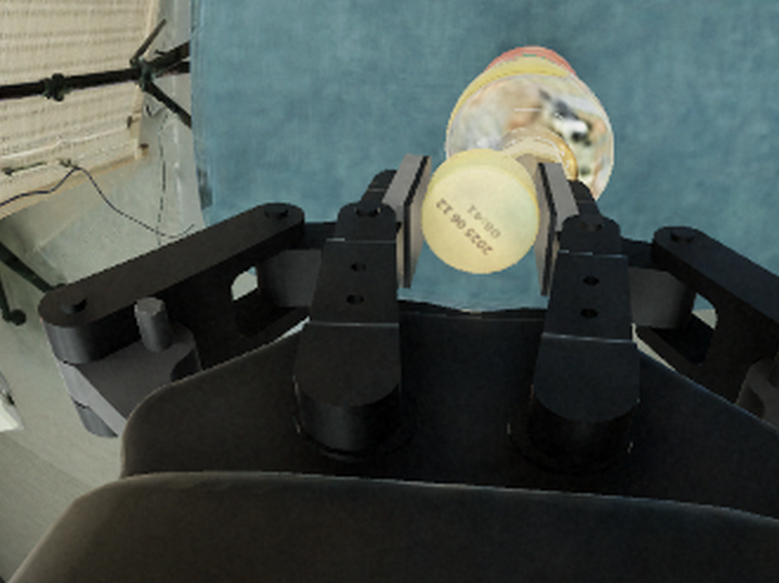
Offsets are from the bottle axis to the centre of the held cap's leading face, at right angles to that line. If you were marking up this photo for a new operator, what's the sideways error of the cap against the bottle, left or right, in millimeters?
Left, 13.4 mm
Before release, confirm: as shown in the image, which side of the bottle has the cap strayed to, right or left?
Left
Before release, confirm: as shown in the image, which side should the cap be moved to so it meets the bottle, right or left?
Right
